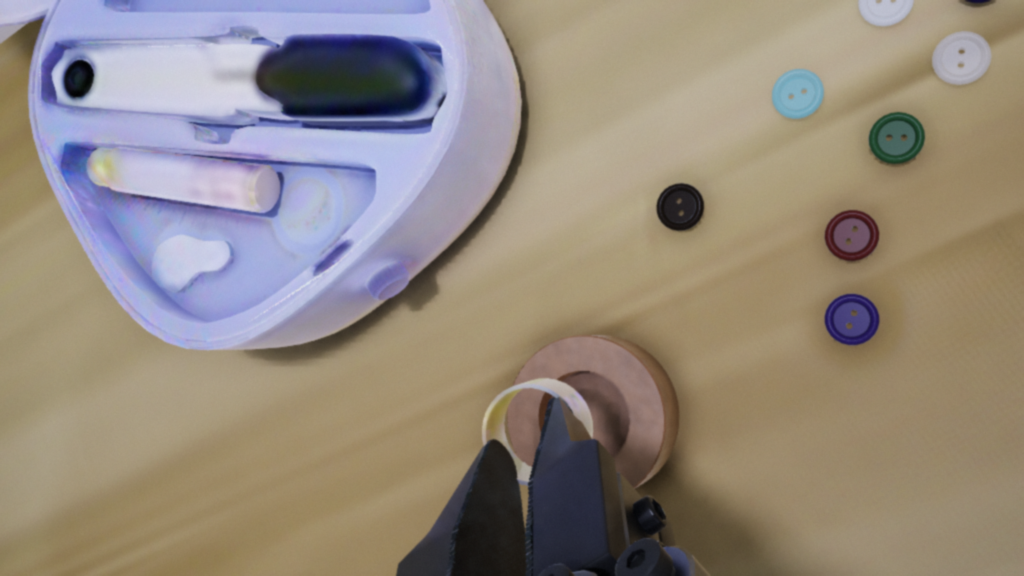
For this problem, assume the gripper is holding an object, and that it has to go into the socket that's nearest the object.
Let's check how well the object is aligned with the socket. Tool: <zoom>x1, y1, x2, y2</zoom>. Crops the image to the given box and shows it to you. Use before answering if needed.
<zoom>400, 280, 660, 540</zoom>
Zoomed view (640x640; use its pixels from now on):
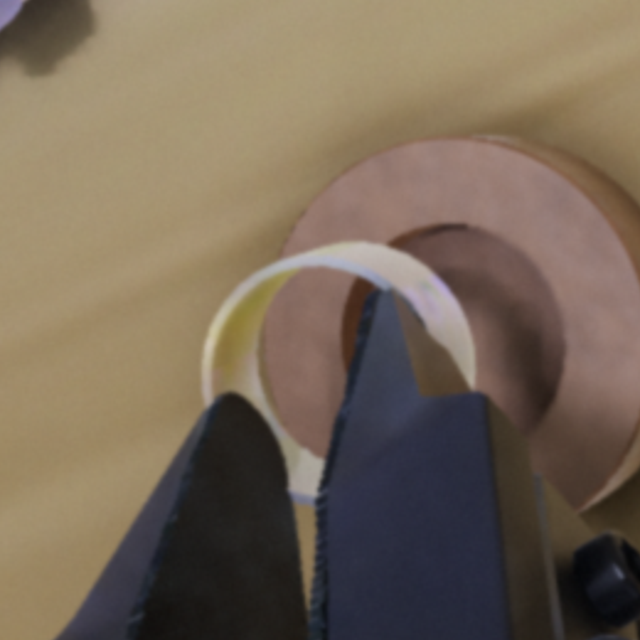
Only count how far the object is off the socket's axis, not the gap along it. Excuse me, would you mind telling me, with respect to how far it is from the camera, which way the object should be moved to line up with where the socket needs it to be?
Farther from the camera
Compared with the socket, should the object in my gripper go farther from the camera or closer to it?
It should go farther from the camera.
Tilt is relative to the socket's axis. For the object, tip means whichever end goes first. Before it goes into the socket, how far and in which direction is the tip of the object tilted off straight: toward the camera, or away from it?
3° away from the camera
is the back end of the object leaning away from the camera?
no
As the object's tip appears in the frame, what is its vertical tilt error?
Tip tilted up
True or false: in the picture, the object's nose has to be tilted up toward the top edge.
False
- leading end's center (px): (359, 360)
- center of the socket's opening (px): (450, 341)
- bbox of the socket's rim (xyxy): [341, 223, 564, 460]
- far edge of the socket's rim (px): (344, 368)
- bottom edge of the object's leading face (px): (392, 476)
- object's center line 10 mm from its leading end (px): (322, 379)
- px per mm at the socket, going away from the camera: 10.0
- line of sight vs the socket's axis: 19°
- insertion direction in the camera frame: [0.38, 0.05, 0.92]
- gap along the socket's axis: 28.9 mm
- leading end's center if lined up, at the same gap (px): (342, 369)
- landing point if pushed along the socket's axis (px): (466, 333)
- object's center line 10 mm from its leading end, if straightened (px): (315, 372)
